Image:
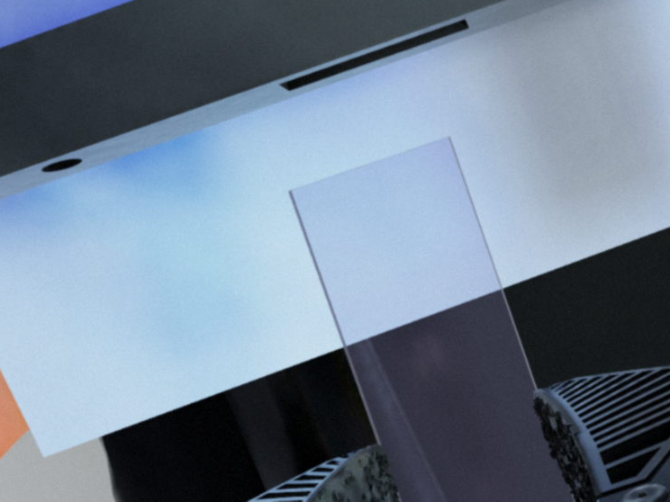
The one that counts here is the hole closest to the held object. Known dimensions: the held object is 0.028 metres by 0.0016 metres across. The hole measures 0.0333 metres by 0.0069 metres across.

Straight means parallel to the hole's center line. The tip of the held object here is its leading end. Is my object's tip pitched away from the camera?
No.
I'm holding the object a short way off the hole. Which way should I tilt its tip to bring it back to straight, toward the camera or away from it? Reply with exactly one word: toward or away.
away
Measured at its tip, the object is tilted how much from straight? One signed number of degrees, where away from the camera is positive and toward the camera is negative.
-10.7°
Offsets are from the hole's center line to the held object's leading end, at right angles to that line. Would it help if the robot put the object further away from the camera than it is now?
Yes
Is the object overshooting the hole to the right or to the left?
left
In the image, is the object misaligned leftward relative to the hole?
Yes
